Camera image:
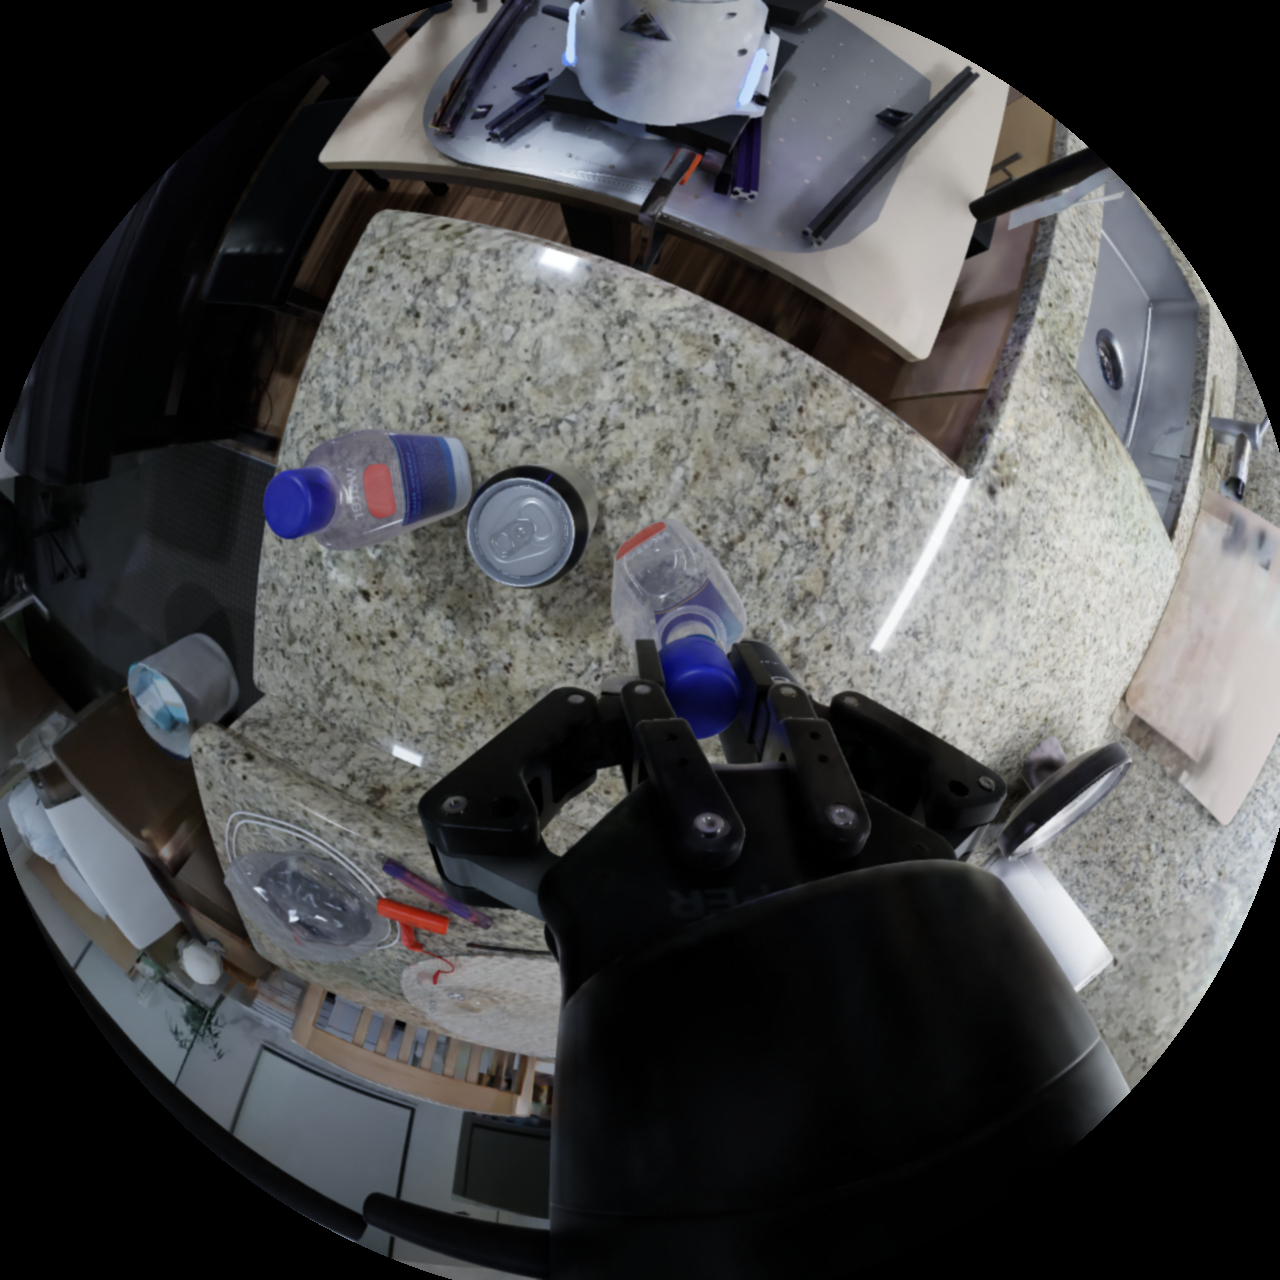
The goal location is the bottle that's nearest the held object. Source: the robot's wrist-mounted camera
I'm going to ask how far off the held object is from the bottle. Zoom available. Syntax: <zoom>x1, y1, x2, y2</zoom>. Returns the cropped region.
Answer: <zoom>600, 600, 740, 740</zoom>
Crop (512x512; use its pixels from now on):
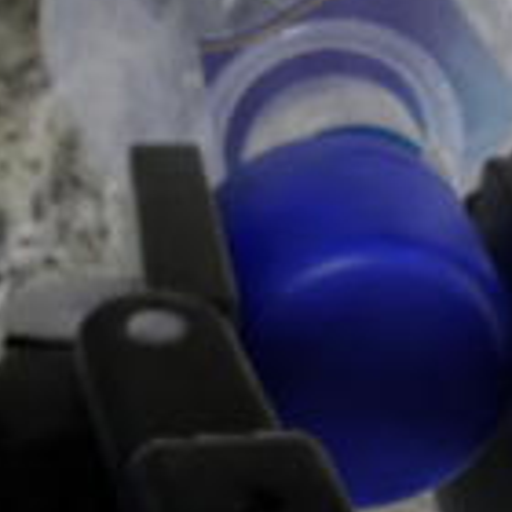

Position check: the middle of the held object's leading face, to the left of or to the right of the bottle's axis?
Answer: left

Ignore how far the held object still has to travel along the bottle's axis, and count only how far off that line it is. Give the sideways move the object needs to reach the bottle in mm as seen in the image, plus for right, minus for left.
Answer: +4.2 mm

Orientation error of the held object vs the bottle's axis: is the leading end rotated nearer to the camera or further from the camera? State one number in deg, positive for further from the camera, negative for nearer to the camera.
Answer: -2.3

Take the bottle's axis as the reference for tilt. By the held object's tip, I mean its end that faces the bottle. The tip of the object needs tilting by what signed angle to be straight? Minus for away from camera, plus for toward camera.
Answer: -2.3°

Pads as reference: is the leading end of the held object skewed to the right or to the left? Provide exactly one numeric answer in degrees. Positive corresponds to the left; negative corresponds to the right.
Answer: 0.8

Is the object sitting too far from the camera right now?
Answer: No

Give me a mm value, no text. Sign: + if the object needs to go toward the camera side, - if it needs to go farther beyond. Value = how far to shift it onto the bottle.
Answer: -1.8
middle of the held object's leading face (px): (327, 268)
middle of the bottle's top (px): (351, 216)
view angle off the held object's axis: 30.1 degrees
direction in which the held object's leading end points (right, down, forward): [-0.06, -0.41, 0.91]
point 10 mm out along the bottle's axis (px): (366, 256)
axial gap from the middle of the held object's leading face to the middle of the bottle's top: 13.3 mm
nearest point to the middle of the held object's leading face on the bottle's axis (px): (371, 270)
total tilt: 2.4 degrees
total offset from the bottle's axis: 4.5 mm
